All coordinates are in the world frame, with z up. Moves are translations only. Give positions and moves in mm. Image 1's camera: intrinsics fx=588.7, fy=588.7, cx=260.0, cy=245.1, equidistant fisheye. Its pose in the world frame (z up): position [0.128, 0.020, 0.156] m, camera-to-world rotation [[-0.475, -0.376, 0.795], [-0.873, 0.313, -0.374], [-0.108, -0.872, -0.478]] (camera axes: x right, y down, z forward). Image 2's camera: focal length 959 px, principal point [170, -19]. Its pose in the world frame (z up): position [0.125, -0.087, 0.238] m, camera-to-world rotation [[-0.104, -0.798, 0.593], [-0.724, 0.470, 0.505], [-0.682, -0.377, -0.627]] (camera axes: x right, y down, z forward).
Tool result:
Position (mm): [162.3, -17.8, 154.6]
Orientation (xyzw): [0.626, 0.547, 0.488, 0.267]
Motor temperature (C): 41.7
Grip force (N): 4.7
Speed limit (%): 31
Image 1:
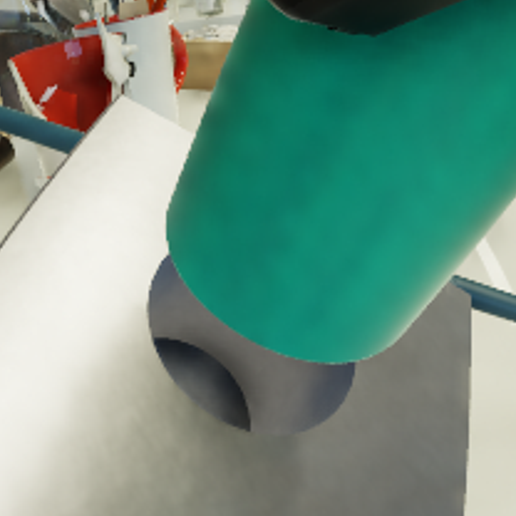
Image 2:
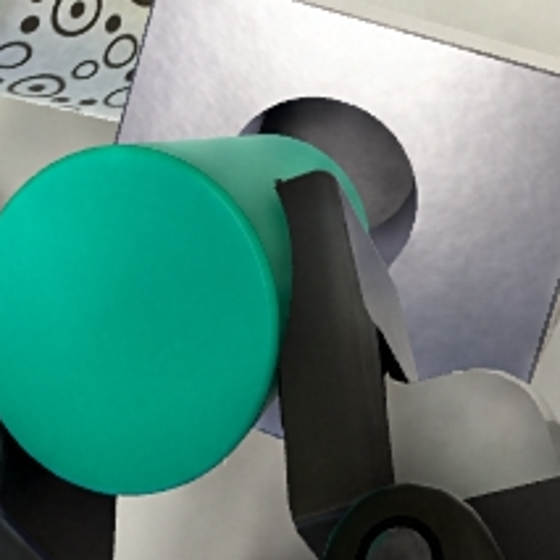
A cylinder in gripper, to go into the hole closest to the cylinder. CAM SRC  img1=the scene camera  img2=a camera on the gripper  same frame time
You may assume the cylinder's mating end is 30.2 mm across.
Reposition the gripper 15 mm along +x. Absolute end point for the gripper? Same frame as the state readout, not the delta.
[177.3, -17.8, 154.6]
